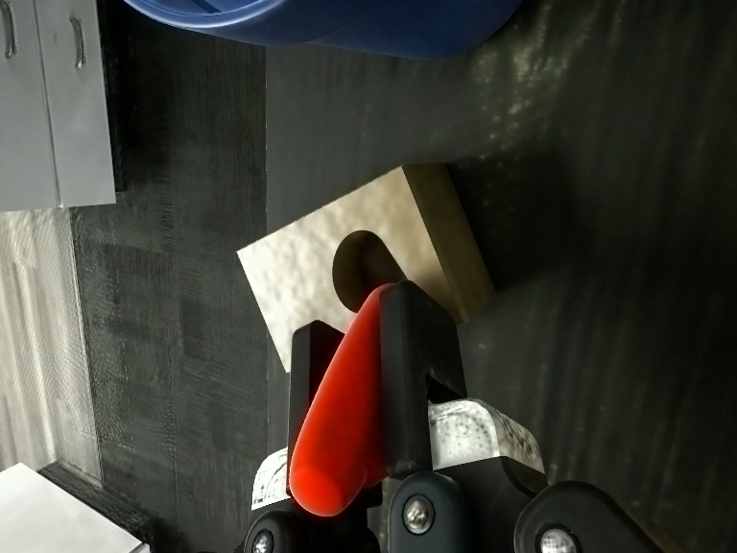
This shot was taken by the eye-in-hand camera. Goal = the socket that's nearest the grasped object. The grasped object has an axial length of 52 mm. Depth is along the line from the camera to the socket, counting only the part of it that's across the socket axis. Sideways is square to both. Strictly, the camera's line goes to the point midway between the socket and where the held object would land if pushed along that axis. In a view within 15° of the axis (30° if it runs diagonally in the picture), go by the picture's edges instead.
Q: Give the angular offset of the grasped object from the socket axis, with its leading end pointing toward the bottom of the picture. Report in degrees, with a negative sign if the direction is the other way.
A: -19
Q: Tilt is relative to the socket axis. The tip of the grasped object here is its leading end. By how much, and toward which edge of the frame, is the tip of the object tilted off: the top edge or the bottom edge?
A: 19° toward the top edge
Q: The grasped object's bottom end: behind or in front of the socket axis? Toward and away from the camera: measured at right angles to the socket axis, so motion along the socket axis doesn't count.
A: in front
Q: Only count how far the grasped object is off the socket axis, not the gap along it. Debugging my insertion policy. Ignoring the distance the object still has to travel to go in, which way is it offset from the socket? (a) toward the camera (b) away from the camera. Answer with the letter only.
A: a
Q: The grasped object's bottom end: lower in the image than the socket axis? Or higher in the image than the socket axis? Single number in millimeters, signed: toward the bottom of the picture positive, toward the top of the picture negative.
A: 14.5
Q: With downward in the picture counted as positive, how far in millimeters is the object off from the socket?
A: +14.5 mm
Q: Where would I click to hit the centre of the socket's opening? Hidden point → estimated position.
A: x=366, y=275
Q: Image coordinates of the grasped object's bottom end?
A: x=401, y=319
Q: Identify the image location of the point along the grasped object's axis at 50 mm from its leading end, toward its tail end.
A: x=326, y=493
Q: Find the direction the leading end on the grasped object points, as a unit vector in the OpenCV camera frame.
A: [0.30, -0.49, 0.82]
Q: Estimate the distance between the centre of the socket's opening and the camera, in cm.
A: 12.5 cm
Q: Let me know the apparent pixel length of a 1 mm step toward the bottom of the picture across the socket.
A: 3.7
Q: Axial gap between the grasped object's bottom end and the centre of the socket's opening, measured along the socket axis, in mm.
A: 5.3 mm
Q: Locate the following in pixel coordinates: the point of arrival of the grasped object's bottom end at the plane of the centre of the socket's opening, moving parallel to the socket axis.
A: x=409, y=313
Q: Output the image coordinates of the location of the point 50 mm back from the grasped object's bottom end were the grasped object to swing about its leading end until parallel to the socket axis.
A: x=268, y=413
